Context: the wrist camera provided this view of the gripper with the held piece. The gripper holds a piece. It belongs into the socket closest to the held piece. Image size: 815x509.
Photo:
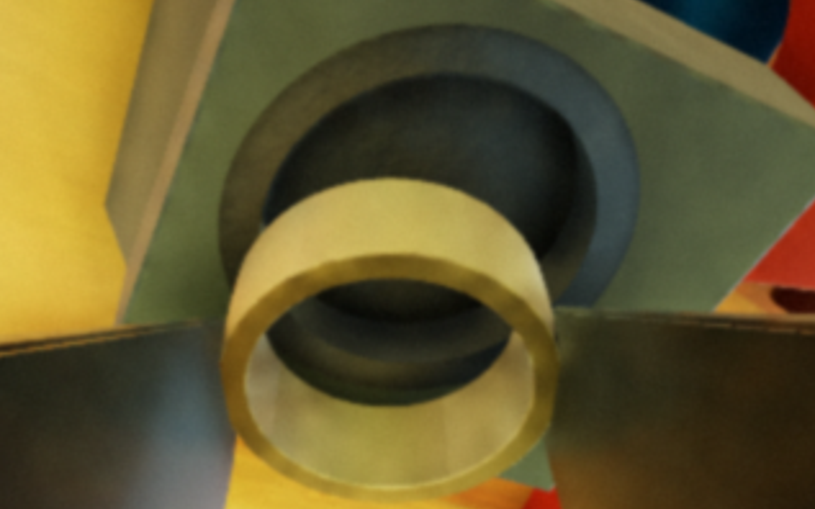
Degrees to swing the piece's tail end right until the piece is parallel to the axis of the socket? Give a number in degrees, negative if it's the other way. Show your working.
Leading end at [387, 315]
10 mm back along its center line: [388, 366]
If it were straight, that would be at [396, 366]
The difference has a component of 8.3 px left
At about 8.33 px/mm, that's 8.3 / 8.33 = 1.0 mm
Its tail end leans asin(1.0 / 10) = 6° that way, so its leading end points right
Answer: 6

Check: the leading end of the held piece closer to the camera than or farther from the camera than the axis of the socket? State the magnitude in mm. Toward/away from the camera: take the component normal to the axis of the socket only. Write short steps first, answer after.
Leading end at [387, 315], socket at [428, 237]
Gap along the axis ≈ 3.0 mm
Pushed straight in, it lands at [385, 301]
Its miss has a component of 52.8 px farther from the camera
Scale that way ≈ 6.36 px/mm
Offset = 52.8 / 6.36 = 8.3 mm
Answer: 8.3 mm farther
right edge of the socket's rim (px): [597, 198]
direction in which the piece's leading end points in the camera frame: [0.05, -0.67, 0.74]
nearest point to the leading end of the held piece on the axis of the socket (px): [432, 250]
